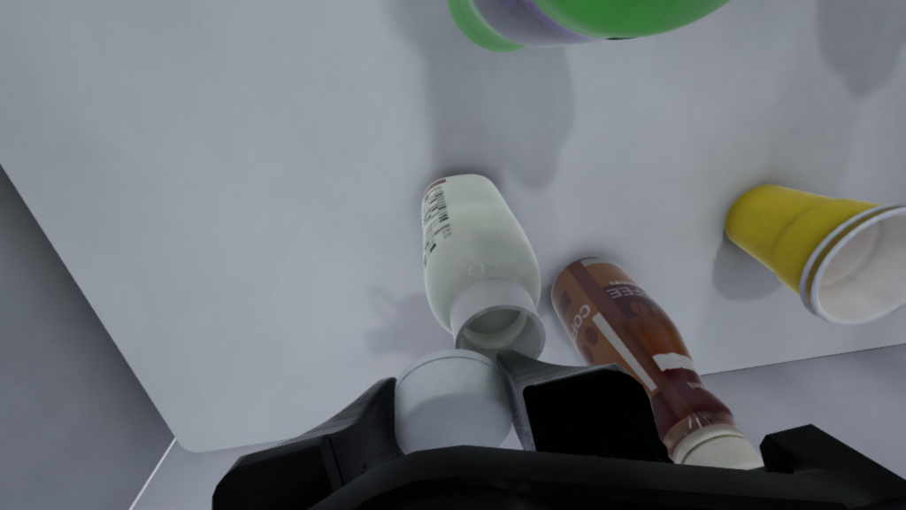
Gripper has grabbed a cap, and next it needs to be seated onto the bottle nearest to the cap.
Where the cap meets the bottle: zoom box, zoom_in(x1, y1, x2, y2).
zoom_in(300, 200, 610, 510)
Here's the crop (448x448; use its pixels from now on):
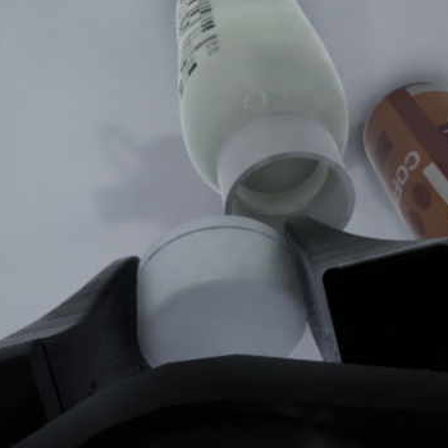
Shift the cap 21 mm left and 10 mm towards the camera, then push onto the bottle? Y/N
No. That move goes the wrong way. Tilt the cap's rear end 3.7° towards the camera, pivoting on its leading end. Move the cap 21 mm right and 10 mm towards the camera. Then push it straight on.
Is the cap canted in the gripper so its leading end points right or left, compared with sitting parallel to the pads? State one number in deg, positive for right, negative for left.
0.4
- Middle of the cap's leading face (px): x=216, y=274
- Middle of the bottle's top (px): x=290, y=207
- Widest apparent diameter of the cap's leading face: 156 px
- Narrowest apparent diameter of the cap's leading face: 108 px
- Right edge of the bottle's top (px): x=356, y=194
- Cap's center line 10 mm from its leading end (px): x=220, y=307
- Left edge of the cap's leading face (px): x=139, y=289
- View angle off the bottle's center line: 40.5°
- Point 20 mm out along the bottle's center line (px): x=308, y=265
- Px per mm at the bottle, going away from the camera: 3.1
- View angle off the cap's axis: 48.9°
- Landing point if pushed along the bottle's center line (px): x=213, y=254
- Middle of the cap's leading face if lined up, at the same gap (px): x=296, y=225
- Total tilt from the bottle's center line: 3.7°
